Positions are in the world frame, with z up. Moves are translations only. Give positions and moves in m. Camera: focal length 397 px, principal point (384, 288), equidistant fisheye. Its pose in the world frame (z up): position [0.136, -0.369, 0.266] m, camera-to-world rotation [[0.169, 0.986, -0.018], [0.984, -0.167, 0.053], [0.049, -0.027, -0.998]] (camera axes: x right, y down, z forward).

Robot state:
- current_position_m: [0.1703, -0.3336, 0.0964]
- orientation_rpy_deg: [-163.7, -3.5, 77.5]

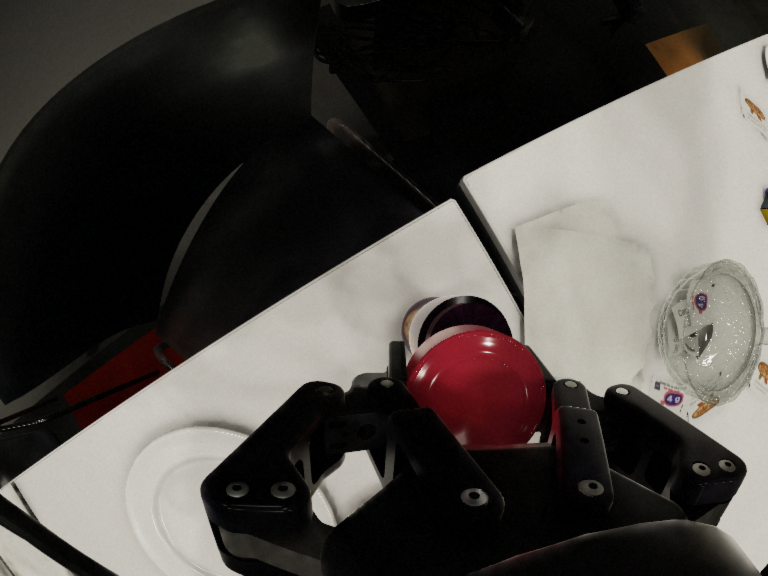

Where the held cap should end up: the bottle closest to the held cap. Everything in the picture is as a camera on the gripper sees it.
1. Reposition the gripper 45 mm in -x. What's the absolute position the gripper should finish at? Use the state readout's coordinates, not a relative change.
[0.1253, -0.3336, 0.0964]
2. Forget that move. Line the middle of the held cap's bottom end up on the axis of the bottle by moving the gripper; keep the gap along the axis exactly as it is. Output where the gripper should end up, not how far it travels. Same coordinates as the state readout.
[0.1608, -0.3200, 0.0964]
